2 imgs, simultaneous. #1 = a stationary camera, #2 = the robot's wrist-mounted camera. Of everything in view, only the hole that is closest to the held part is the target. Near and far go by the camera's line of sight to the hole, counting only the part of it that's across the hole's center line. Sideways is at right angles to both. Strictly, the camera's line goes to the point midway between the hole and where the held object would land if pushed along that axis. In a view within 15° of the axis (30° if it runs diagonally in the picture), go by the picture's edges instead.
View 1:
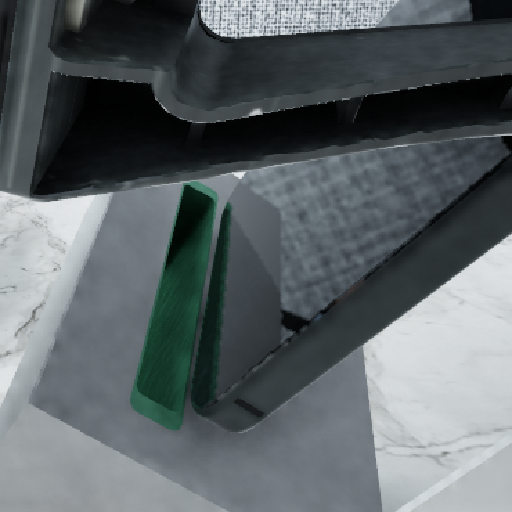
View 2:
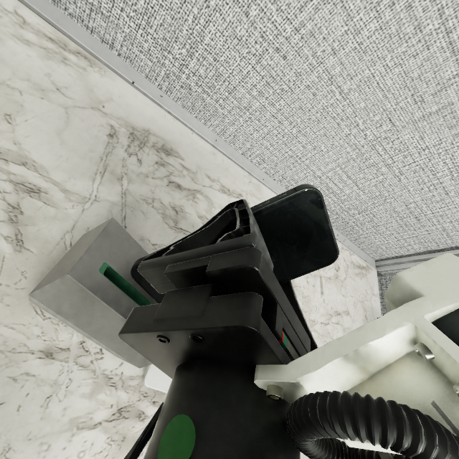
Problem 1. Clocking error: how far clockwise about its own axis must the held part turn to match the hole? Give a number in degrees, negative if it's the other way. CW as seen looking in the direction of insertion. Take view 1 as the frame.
1

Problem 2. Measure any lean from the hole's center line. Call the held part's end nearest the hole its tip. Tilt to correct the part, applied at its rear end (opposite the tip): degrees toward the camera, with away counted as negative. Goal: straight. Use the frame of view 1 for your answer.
-2°

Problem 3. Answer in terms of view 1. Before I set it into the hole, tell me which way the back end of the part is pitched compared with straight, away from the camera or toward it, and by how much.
Toward the camera by 2°

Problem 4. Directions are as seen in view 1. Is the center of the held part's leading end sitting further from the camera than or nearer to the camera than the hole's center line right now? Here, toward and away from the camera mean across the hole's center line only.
Nearer

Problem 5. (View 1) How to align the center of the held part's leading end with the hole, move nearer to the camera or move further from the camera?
Further

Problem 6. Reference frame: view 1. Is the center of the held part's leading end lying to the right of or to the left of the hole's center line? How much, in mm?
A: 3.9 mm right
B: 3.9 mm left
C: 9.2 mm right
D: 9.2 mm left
C

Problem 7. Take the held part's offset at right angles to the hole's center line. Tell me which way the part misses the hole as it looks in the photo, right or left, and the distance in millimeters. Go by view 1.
Right, 9.2 millimeters
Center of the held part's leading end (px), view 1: (220, 302)
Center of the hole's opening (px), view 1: (183, 277)
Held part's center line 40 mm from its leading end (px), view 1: (355, 173)
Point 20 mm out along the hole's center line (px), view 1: (232, 213)
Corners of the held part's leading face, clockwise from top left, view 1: (220, 208), (247, 225), (221, 430), (183, 408)
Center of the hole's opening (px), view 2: (140, 299)
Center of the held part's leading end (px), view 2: (153, 296)
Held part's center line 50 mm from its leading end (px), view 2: (208, 273)
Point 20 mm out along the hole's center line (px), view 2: (160, 290)
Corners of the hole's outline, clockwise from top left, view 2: (108, 265), (170, 320), (167, 329), (102, 274)
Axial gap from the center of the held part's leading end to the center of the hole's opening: 4.6 mm
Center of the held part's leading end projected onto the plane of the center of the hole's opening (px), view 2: (149, 298)
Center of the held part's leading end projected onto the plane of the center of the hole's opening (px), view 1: (208, 316)

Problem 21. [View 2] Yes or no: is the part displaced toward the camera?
No

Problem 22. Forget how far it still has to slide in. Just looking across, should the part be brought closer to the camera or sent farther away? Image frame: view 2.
closer
